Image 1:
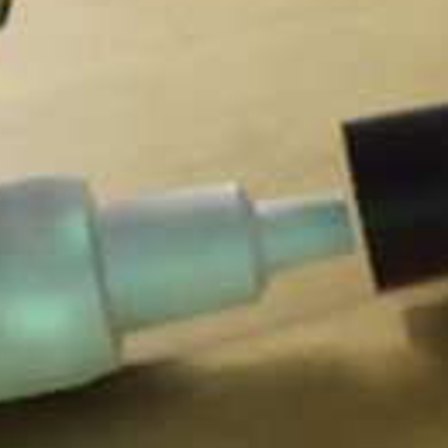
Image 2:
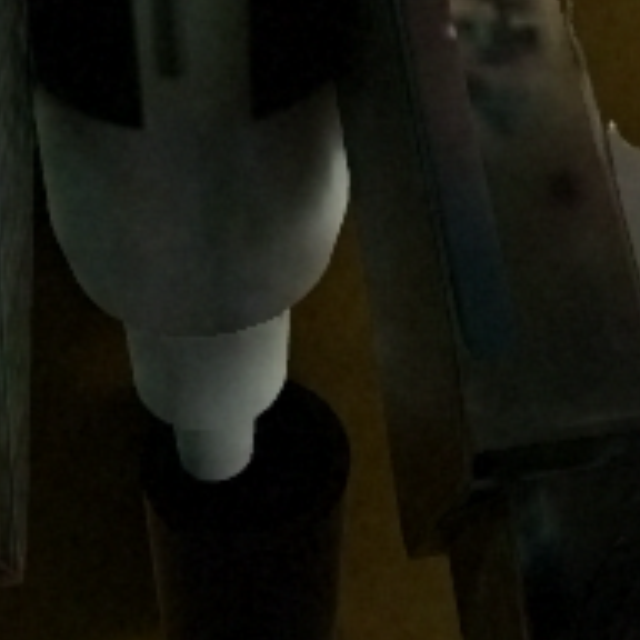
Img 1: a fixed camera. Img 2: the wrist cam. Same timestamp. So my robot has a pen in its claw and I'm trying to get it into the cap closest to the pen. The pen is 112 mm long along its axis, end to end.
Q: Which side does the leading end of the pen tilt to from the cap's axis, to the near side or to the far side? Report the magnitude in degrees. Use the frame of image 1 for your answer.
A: 1 deg to the far side
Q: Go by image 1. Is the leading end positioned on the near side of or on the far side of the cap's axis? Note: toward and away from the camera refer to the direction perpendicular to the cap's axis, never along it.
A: near side
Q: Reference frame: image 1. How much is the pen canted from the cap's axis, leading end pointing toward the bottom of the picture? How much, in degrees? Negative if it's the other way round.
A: 0
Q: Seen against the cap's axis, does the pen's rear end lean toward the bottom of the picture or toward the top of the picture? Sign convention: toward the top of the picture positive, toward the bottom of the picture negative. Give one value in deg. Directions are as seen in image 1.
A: 0
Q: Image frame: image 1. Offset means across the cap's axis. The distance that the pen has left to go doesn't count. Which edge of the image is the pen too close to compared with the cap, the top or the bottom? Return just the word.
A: bottom
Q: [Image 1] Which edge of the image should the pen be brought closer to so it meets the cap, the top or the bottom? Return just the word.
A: top
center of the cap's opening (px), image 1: [358, 208]
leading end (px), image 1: [350, 221]
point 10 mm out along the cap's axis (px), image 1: [237, 233]
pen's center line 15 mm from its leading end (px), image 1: [167, 258]
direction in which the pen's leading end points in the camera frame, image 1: [0.98, -0.20, -0.03]
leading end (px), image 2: [215, 449]
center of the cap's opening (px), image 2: [246, 457]
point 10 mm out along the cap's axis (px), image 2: [243, 357]
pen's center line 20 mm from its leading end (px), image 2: [203, 237]
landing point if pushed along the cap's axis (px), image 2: [216, 457]
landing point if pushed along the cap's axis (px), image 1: [361, 219]
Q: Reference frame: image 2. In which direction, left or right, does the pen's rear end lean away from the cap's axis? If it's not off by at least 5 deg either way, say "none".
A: none
